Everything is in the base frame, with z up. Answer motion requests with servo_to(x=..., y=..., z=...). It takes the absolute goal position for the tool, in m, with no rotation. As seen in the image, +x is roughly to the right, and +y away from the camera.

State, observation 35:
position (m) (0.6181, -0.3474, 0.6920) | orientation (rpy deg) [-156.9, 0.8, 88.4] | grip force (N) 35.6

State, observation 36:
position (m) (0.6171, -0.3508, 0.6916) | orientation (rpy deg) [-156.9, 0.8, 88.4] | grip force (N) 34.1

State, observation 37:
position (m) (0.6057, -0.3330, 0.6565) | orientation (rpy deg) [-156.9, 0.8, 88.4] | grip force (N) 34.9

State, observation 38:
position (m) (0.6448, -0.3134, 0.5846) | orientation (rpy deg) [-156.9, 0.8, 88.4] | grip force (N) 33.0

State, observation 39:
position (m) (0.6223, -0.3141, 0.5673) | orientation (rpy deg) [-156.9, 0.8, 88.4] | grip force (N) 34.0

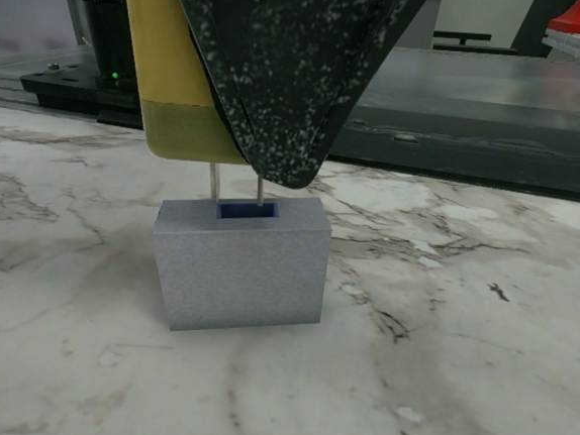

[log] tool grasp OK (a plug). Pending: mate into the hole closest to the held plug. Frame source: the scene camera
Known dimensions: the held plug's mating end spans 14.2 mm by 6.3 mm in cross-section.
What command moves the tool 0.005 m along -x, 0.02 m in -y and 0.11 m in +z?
servo_to(x=0.6173, y=-0.3341, z=0.6773)
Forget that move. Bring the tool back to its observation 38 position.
servo_to(x=0.6448, y=-0.3134, z=0.5846)
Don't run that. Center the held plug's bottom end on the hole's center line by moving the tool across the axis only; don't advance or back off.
servo_to(x=0.6249, y=-0.3164, z=0.5673)
